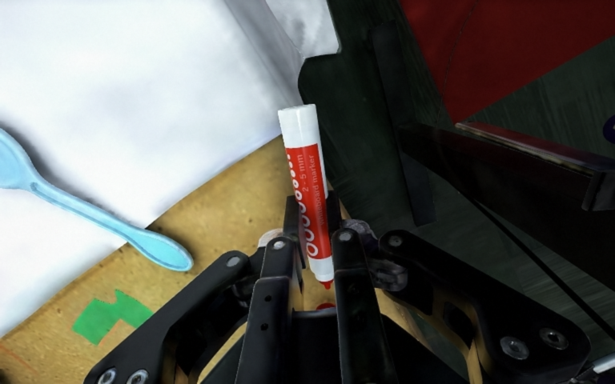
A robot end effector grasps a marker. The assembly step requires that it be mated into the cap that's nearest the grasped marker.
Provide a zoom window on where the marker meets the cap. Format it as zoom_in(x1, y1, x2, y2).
zoom_in(270, 210, 390, 330)
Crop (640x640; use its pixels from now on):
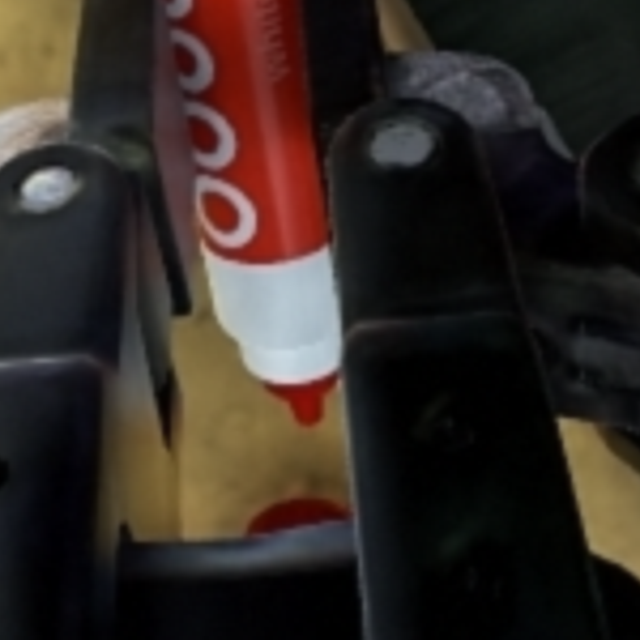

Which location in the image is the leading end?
(309, 416)

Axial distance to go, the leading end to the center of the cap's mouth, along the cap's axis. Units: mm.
19.2 mm

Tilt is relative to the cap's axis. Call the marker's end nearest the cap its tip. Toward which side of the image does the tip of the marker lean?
Right

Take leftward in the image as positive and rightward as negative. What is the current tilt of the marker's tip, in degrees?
-7°

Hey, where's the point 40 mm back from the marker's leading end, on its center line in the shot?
(256, 115)

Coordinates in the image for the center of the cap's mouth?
(309, 546)

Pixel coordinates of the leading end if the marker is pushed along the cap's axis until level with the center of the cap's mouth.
(310, 547)

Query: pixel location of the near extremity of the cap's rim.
(309, 591)

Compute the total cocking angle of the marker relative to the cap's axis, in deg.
7°
